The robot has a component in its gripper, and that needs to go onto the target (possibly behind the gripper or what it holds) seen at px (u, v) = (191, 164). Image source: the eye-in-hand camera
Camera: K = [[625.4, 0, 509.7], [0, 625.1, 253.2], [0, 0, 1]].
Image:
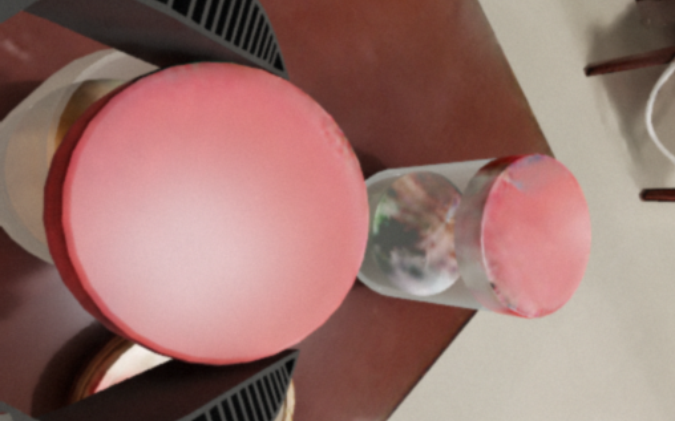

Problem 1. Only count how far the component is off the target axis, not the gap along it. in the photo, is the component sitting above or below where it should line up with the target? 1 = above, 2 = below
2

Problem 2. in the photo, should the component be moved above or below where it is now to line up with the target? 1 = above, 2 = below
1
